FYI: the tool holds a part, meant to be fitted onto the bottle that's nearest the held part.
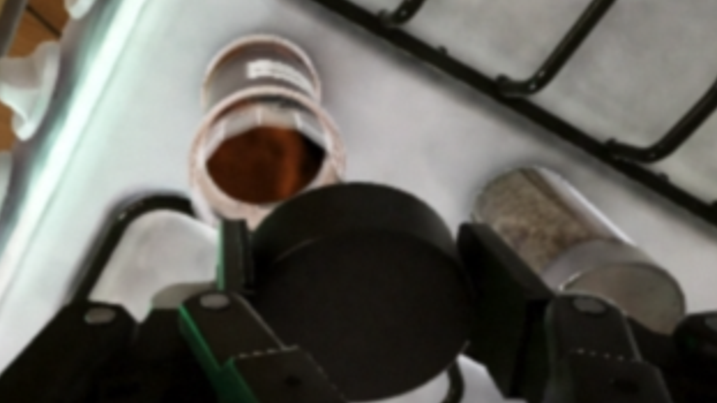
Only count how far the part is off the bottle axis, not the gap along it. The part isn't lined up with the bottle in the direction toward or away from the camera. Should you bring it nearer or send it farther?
Nearer
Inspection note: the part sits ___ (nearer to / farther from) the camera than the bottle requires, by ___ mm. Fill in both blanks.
Farther from, 7.5 mm
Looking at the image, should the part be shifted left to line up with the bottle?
Yes
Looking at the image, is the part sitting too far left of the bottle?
No
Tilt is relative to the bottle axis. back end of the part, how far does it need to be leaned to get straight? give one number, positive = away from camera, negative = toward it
-10°
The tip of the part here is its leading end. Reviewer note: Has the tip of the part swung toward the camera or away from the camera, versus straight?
The tip has swung 10° toward the camera.
